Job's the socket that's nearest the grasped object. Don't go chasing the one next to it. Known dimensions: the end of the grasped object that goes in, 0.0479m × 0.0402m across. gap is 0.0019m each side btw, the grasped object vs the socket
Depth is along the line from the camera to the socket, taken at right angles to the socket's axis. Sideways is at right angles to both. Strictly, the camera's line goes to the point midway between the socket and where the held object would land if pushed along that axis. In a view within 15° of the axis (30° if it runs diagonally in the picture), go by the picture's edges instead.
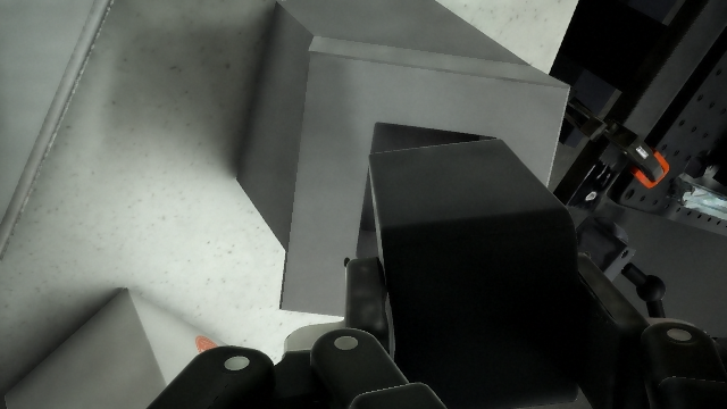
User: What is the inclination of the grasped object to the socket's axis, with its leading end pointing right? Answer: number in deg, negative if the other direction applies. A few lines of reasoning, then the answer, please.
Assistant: Leading end at (438, 214)
50 mm back along its center line: (465, 281)
If it were straight, that would be at (464, 281)
The difference has a component of 0.9 px right
At about 4.09 px/mm, that's 0.9 / 4.09 = 0.2 mm
Its back end leans asin(0.2 / 50) = 0° that way
Final answer: 0

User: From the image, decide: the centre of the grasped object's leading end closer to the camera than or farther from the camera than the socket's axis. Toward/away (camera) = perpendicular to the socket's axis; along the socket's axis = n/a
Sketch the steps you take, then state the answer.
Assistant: Leading end at (438, 214), socket at (425, 199)
Gap along the axis ≈ 34.8 mm
Pushed straight in, it lands at (426, 182)
Its miss has a component of 15.0 px closer to the camera
Scale that way ≈ 2.64 px/mm
Offset = 15.0 / 2.64 = 5.7 mm
Final answer: closer

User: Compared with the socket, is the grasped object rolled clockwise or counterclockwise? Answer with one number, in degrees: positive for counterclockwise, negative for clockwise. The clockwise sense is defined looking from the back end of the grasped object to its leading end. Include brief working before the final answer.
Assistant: Across its leading end, its midline runs from (374, 221) to (502, 207)
Matched to the socket, that would run from (375, 206) to (501, 222)
So it's rolled about 14° counterclockwise
Final answer: 14

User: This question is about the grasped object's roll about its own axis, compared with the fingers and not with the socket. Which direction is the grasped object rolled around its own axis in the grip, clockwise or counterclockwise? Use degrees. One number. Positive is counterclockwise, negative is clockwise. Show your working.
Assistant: Across its leading end, its midline runs from (374, 221) to (502, 207)
Square in the fingers, that would run from (374, 215) to (502, 213)
So it's rolled about 6° counterclockwise
Final answer: 6
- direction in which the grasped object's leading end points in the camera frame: [-0.03, -0.32, 0.95]
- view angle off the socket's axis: 19 degrees
